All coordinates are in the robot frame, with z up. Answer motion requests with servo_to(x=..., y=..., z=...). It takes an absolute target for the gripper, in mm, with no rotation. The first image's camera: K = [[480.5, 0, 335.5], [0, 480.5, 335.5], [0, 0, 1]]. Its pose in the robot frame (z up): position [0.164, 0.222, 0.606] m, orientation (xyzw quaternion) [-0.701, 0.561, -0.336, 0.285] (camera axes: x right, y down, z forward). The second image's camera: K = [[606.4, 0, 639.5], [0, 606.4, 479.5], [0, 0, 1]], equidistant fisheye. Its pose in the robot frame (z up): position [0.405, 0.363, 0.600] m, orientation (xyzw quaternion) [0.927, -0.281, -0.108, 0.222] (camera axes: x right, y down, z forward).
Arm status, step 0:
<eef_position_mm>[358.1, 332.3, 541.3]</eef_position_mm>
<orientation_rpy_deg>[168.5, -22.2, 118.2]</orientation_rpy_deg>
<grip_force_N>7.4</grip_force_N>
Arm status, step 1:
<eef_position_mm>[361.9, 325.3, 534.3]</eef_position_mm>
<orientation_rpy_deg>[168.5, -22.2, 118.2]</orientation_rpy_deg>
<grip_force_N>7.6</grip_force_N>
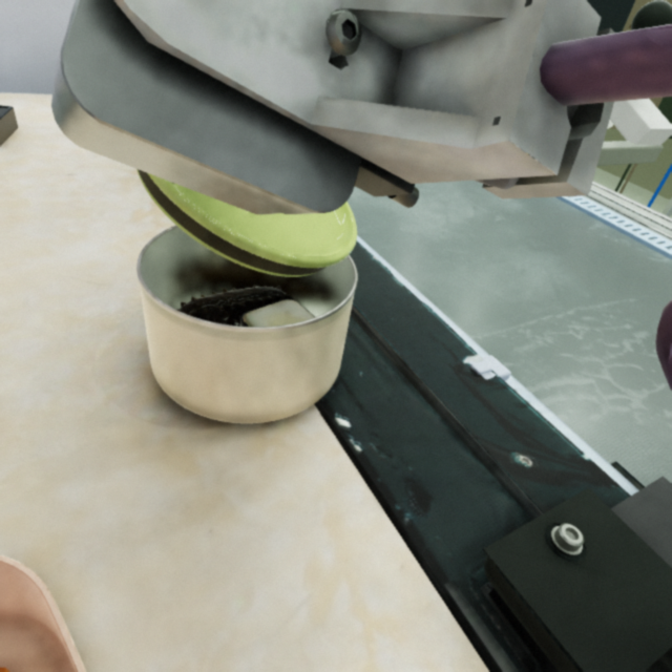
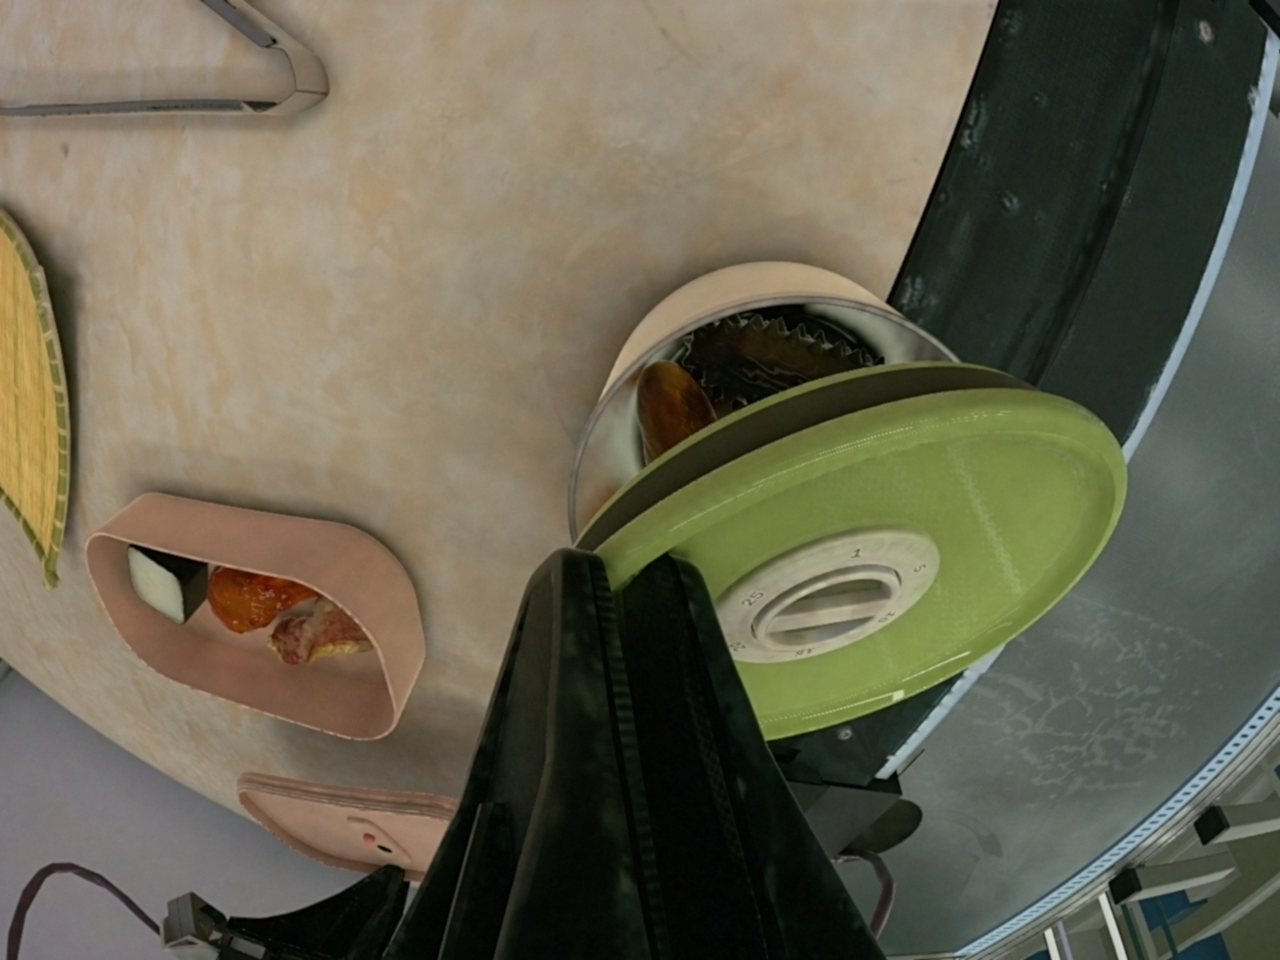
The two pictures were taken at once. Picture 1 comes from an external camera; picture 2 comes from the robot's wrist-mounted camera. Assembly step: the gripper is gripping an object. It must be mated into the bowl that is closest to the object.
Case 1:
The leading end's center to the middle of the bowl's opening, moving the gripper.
servo_to(x=355.5, y=318.3, z=501.7)
